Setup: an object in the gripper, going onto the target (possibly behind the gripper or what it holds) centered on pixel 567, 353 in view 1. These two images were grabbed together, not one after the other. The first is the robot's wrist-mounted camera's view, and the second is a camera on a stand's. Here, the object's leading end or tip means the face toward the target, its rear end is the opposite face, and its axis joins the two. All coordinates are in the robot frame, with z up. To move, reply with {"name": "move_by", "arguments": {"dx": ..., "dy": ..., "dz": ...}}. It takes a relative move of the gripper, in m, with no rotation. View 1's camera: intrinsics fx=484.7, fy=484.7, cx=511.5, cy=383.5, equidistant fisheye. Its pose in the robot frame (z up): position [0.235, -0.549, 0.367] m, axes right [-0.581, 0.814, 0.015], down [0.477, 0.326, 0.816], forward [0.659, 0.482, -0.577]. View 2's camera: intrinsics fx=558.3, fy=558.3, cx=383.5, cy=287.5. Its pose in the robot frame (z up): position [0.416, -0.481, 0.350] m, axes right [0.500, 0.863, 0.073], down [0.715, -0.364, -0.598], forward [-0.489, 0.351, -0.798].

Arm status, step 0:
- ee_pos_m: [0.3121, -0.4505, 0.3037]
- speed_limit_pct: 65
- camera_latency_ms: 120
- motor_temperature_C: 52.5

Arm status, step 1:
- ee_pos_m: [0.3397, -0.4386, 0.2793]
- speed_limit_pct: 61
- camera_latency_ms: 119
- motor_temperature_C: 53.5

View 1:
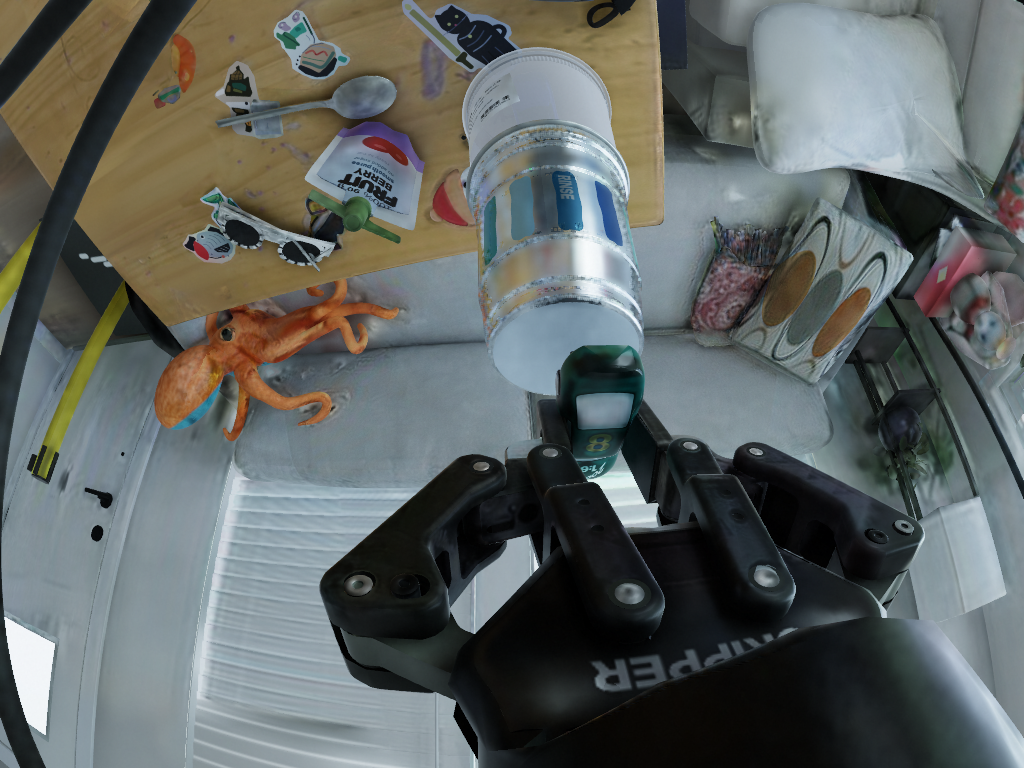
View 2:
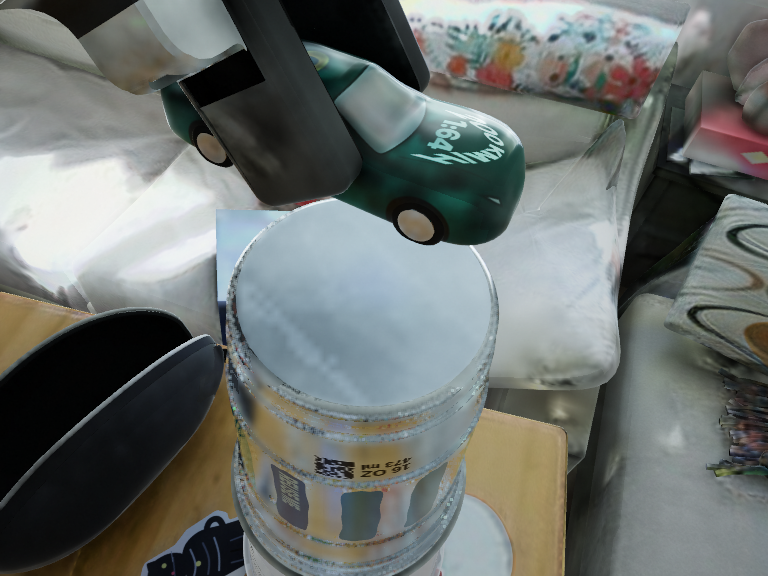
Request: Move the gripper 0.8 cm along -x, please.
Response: {"name": "move_by", "arguments": {"dx": -0.0080, "dy": 0.0000, "dz": 0.0000}}

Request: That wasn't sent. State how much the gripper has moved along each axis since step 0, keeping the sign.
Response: [0.0276, 0.0119, -0.0244]

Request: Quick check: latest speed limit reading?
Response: 61%

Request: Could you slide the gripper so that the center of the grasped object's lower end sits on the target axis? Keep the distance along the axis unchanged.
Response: {"name": "move_by", "arguments": {"dx": 0.0098, "dy": 0.0020, "dz": 0.0000}}
